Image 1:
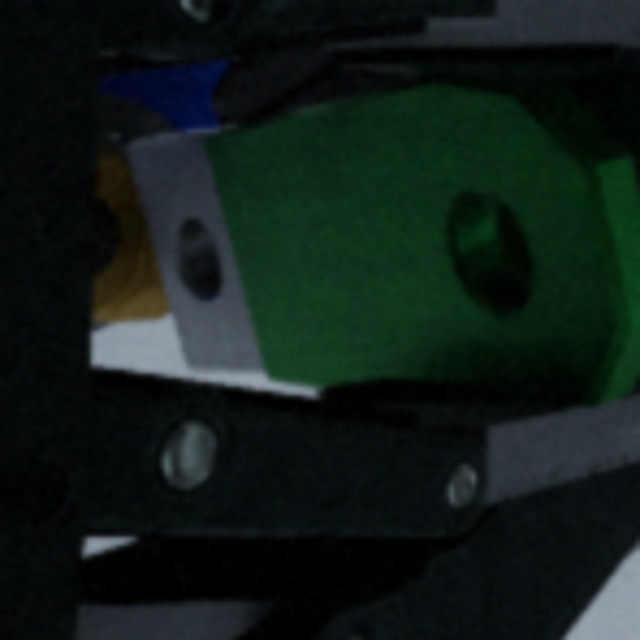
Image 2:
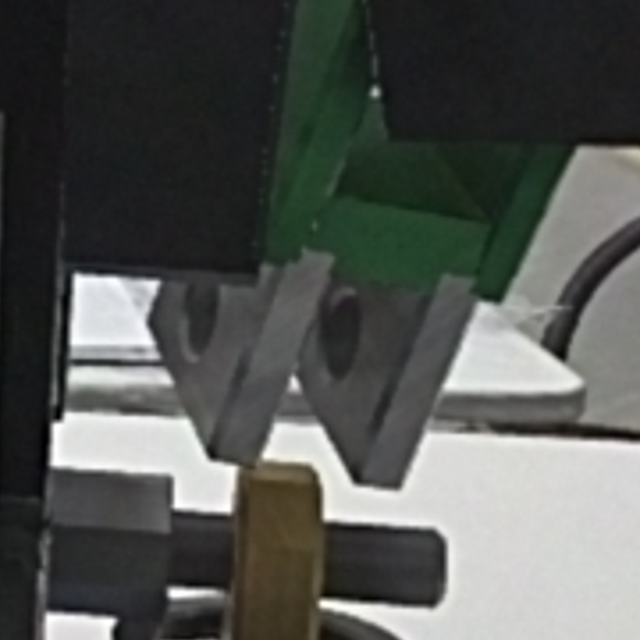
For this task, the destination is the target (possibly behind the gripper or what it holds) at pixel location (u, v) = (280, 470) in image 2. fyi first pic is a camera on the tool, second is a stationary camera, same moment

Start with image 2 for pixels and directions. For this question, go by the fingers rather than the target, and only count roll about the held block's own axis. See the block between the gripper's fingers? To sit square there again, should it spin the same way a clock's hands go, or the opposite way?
It should spin the same way as a clock's hands, by 14°.

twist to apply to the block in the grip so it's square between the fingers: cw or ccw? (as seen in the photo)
cw

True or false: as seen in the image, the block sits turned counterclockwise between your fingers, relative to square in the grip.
True

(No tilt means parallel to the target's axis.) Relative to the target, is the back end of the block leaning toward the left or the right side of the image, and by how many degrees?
Toward the right side, 15 degrees

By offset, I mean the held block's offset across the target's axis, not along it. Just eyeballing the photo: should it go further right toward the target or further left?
It should go further right.

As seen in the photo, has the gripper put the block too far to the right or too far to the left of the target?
It has put it too far to the left.

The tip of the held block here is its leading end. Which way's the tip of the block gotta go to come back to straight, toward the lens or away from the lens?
Toward

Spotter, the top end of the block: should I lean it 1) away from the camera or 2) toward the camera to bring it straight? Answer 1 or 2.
1

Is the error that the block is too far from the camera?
No

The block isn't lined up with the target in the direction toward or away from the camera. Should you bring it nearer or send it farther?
Farther

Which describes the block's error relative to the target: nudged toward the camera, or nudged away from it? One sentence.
It's nudged toward the camera.
